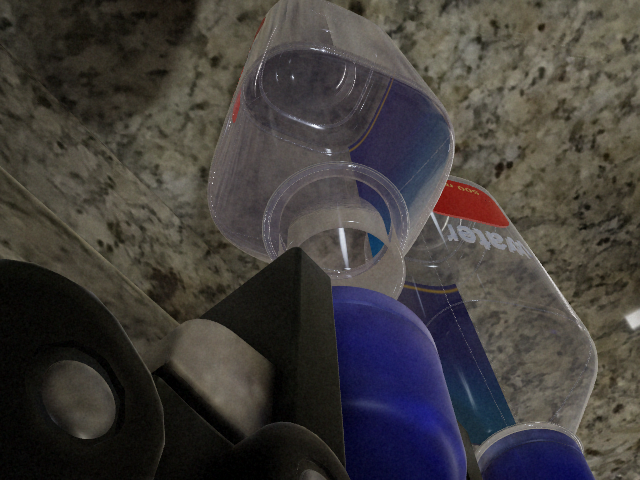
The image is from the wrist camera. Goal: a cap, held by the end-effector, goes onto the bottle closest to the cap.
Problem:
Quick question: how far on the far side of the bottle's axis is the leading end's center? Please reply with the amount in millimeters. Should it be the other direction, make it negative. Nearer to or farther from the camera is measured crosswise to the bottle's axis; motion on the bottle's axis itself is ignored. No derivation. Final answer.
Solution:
-0.5

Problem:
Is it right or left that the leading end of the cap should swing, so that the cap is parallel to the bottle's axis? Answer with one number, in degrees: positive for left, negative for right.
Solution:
1.3

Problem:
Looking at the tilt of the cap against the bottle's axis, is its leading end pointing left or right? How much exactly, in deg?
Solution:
Right, 1.3°

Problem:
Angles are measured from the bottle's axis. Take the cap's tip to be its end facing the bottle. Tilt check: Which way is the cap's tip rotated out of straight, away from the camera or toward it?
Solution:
The tip is rotated 3.8° away from the camera.
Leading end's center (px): (338, 371)
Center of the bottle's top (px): (341, 276)
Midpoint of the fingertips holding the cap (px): (333, 370)
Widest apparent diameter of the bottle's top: 129 px
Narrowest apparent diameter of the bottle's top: 108 px
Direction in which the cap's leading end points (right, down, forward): [0.00, -0.43, 0.90]
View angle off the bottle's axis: 32.8°

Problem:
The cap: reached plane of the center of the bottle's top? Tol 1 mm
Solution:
No
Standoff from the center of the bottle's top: 27.3 mm
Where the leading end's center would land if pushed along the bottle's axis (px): (329, 275)
